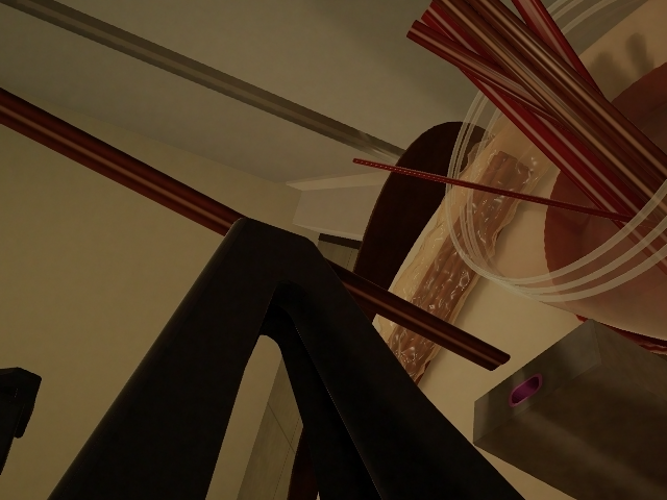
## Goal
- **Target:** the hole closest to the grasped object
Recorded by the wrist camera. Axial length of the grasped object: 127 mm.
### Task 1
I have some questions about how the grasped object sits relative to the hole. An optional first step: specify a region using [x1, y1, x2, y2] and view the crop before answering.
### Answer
[320, 270, 550, 500]
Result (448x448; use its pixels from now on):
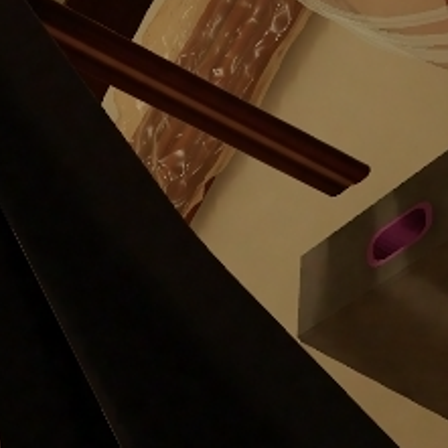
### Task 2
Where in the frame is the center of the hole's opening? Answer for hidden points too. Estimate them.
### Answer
[398, 234]
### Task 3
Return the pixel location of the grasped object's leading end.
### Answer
[349, 181]
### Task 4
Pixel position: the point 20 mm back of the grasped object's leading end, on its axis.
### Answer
[199, 104]
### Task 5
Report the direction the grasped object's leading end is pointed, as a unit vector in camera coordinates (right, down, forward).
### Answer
[0.85, 0.45, 0.27]
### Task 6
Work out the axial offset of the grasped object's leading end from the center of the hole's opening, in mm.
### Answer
4
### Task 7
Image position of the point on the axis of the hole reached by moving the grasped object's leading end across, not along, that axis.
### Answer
[367, 217]
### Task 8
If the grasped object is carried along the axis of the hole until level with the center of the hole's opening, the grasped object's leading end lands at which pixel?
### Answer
[378, 197]
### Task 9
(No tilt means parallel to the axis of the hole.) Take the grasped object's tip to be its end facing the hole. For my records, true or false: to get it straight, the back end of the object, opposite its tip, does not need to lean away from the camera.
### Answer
False
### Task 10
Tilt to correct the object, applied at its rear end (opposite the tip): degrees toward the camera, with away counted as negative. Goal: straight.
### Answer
-11°
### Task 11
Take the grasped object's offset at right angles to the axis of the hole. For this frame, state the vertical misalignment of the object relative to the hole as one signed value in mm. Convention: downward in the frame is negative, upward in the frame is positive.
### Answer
+2 mm
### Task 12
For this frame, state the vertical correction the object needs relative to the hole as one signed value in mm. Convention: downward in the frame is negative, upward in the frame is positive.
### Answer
-2 mm
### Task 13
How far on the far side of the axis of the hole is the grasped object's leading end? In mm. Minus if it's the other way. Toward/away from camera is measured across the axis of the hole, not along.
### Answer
7
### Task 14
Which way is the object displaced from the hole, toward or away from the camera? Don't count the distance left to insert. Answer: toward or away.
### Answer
away
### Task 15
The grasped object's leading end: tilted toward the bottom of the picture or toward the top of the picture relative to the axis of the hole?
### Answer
Up
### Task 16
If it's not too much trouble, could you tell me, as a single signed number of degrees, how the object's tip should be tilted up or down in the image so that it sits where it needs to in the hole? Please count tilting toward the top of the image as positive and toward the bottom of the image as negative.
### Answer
-2°
